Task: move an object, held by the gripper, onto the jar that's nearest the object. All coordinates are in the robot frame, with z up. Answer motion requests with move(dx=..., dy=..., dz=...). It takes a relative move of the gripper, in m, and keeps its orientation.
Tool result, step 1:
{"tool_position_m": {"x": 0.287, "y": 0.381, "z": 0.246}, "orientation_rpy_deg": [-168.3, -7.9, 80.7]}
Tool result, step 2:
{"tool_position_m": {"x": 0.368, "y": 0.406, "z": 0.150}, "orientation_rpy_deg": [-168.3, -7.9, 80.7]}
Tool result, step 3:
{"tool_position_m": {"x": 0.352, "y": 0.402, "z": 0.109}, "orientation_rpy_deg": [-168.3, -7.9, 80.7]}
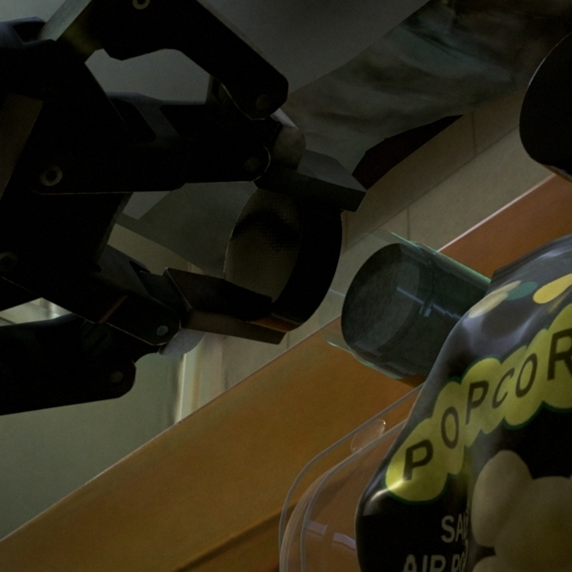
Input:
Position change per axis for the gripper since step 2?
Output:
{"x": -0.016, "y": -0.004, "z": -0.041}

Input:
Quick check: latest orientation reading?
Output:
[-168.3, -7.9, 80.7]

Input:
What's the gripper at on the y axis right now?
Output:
0.402 m

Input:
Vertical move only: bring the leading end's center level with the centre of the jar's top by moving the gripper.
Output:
move(dx=0.000, dy=0.000, dz=-0.034)
